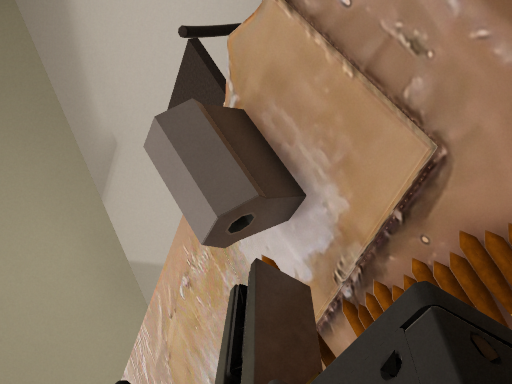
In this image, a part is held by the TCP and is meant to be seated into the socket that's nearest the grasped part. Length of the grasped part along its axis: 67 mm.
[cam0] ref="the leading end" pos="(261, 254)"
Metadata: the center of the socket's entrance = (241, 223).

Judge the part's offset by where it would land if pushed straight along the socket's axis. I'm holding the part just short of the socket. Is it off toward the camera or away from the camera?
It's off away from the camera.
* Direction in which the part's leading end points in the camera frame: [-0.53, -0.79, 0.32]
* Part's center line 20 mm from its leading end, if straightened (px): (287, 295)

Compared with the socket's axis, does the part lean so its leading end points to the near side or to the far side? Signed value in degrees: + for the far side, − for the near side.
-6.0

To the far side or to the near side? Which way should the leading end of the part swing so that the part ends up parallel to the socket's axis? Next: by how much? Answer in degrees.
6.0° to the far side
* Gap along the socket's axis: 14.8 mm
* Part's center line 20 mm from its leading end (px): (288, 296)
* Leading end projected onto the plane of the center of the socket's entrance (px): (243, 226)
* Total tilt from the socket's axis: 6.0°
